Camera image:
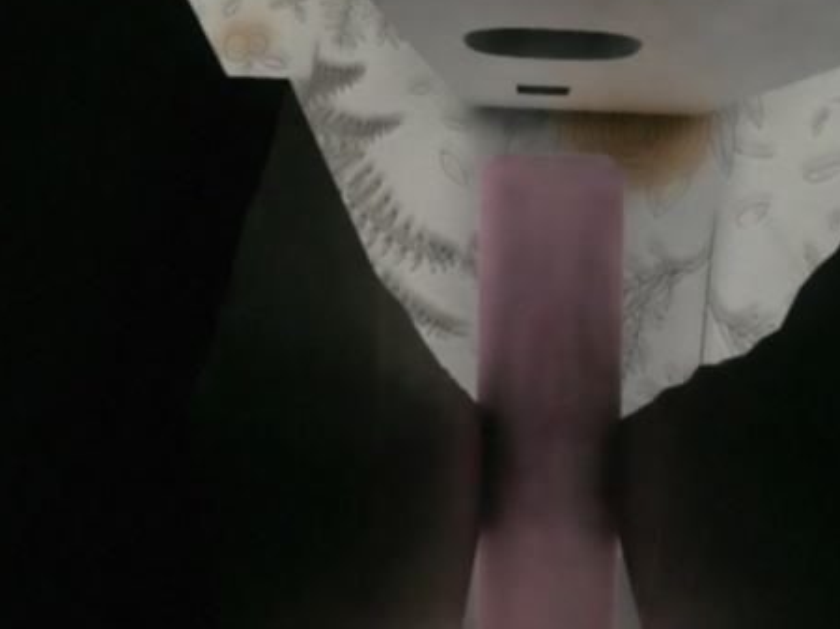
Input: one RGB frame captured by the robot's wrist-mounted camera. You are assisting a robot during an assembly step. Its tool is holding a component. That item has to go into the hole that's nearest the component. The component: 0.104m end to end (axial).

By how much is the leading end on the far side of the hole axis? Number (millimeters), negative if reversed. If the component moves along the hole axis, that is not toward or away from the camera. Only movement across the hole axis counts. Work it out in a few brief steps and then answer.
Leading end at (551, 153), hole at (551, 46)
Gap along the axis ≈ 16.4 mm
Pushed straight in, it lands at (556, 48)
Its miss has a component of 2.6 px away from the camera
Scale that way ≈ 1.65 px/mm
Offset = 2.6 / 1.65 = 1.6 mm
Answer: 1.6

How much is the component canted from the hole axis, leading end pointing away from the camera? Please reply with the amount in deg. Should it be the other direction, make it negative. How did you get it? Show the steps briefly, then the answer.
If it were straight, the component would be seen about 88° from end-on
It's seen about 91° from end-on
Its tail end leans 91 - 88 = 3° away from the camera, so its leading end points toward the camera
Answer: -3

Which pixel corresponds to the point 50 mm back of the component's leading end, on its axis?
(547, 453)

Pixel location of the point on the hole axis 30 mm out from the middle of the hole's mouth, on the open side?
(542, 240)

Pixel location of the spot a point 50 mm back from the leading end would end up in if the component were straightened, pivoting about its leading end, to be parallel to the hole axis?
(536, 465)
